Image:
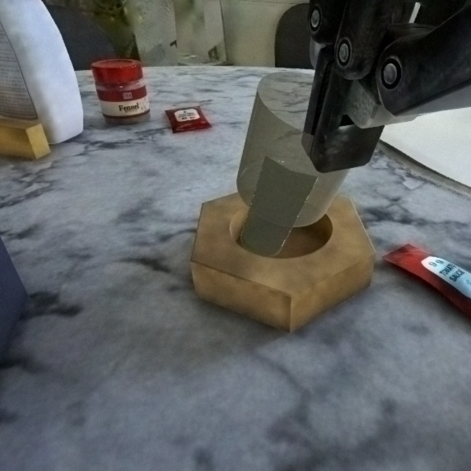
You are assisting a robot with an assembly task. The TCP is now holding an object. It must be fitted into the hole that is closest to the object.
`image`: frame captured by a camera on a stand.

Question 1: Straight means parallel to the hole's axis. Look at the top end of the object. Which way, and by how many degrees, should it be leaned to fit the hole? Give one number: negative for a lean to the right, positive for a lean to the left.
+15°
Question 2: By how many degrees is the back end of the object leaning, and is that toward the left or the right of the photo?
15°, toward the right.
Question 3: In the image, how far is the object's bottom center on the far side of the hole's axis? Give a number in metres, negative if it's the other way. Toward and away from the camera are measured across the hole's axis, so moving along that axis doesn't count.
-0.0003
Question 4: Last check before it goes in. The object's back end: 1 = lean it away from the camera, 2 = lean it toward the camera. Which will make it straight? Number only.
1
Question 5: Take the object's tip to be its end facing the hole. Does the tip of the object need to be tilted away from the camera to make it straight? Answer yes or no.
no
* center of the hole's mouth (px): [281, 224]
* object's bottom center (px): [282, 192]
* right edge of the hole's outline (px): [332, 225]
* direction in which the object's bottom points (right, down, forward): [-0.29, 0.69, 0.66]
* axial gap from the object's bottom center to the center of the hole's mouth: 0.0183 m
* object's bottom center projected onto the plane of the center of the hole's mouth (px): [281, 225]
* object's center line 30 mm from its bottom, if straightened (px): [283, 130]
